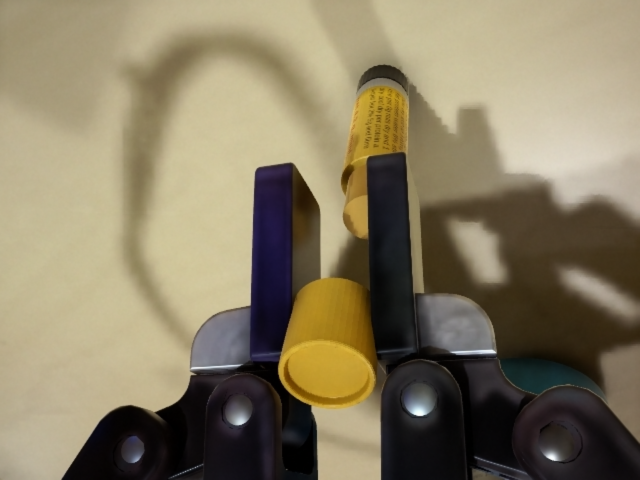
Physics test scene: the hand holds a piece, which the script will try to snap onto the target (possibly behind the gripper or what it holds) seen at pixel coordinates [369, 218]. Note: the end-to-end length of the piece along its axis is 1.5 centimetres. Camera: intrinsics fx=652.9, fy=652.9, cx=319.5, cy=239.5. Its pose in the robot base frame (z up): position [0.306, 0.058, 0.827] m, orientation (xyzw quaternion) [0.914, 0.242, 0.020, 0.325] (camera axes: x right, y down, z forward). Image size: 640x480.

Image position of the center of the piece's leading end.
(337, 310)
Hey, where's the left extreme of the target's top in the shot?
(342, 214)
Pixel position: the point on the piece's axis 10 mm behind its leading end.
(330, 352)
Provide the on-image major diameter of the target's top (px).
55
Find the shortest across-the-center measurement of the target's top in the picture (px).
44
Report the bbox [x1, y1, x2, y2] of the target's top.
[343, 195, 397, 239]
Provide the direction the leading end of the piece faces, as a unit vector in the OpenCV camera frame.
[0.13, -0.59, 0.80]
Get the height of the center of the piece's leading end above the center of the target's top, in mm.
30.9
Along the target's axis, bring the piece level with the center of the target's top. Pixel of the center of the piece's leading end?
(351, 209)
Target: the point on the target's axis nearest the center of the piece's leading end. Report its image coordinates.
(359, 320)
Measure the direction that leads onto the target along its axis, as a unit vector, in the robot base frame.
[0.00, 0.00, -1.00]
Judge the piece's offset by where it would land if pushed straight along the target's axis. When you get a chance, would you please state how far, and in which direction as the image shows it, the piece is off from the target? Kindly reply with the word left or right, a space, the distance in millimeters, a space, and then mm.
left 4.0 mm
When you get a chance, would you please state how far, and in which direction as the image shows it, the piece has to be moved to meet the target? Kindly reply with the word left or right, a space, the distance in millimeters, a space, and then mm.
right 4.0 mm
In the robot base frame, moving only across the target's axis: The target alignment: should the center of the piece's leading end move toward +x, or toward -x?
+x
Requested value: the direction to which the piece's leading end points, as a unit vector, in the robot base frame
[0.02, -0.01, -1.00]
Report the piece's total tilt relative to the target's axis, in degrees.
1
